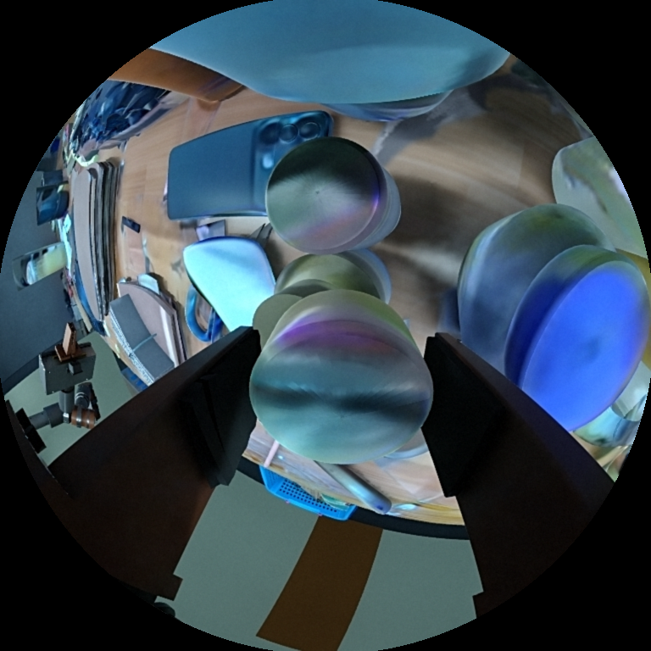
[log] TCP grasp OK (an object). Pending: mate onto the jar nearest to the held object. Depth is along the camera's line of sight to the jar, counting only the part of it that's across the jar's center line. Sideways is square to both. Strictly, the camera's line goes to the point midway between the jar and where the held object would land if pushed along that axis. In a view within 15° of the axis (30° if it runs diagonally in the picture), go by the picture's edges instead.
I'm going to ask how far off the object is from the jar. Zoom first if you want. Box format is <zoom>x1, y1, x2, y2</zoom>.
<zoom>130, 140, 520, 530</zoom>
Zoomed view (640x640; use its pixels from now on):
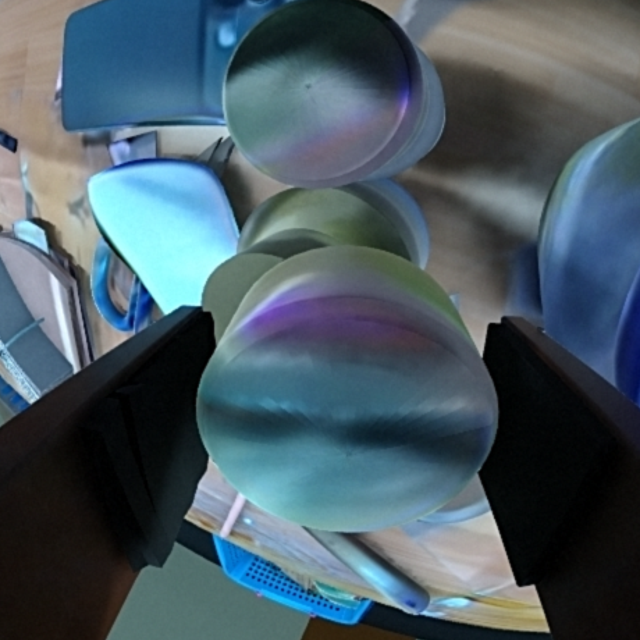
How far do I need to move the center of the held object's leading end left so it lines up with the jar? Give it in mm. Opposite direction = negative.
17.4
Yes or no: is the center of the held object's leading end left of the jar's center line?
No
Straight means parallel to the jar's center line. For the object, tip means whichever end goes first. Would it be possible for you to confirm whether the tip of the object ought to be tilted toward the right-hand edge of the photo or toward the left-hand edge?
It ought to be tilted toward the right-hand edge.
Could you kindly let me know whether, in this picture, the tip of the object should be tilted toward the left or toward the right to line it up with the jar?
The tip should be tilted toward the right.
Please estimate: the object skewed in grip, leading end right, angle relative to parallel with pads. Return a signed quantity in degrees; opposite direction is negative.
0
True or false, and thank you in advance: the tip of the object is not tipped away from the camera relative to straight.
False
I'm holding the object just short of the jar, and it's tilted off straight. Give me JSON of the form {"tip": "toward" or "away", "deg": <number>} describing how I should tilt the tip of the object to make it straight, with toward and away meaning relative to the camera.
{"tip": "toward", "deg": 10}
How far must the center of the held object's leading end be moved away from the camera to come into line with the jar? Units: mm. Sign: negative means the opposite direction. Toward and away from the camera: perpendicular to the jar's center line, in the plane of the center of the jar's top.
10.4
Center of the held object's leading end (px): (348, 368)
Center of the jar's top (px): (270, 332)
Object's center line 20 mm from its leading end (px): (345, 442)
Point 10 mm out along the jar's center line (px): (249, 356)
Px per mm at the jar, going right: 4.4
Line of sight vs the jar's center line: 41 deg
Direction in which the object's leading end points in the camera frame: [0.08, -0.41, 0.91]
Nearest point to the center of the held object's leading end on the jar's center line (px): (255, 349)
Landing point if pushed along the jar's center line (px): (357, 348)
